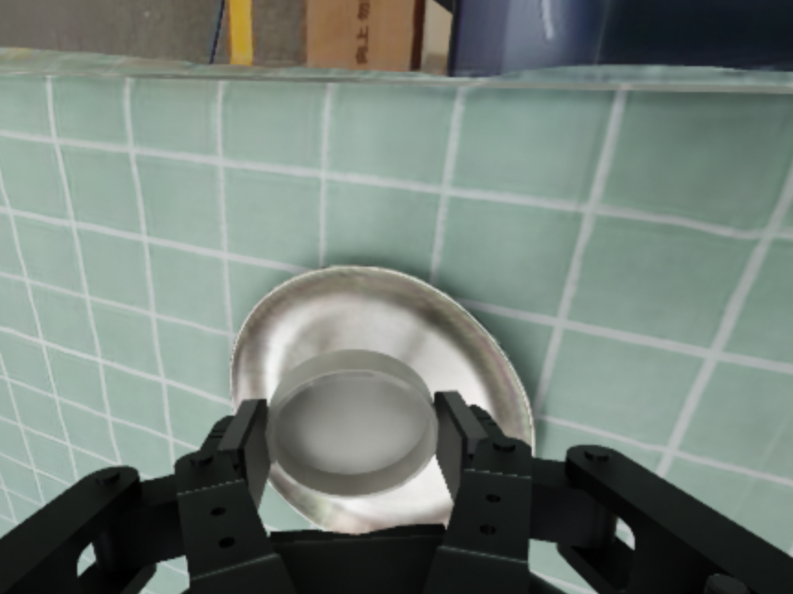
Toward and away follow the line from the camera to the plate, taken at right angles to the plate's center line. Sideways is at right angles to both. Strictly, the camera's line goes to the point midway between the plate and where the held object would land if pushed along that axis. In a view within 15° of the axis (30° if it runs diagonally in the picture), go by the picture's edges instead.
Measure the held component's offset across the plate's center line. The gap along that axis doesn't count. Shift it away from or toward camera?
Away
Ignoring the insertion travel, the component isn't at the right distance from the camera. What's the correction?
Move it farther from the camera.
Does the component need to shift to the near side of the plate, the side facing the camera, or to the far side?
far
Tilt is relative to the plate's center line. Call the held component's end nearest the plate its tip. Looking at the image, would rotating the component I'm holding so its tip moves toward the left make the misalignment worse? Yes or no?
Yes
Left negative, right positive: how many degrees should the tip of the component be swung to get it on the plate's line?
28°
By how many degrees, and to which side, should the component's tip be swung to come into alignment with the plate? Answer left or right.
28 degrees, right
